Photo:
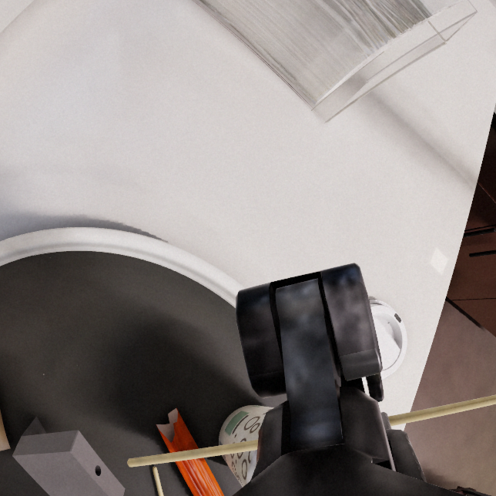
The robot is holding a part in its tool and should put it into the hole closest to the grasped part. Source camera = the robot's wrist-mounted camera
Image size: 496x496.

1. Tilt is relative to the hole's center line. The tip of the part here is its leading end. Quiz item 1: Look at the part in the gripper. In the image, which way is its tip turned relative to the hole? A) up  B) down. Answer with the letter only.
B

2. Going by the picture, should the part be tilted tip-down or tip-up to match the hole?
tip-up

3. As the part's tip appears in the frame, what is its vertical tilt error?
Tip tilted down

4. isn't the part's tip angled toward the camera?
no

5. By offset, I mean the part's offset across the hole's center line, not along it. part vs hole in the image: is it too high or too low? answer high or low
high

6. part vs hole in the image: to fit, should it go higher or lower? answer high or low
low

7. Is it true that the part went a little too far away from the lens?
Yes

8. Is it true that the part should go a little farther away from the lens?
No
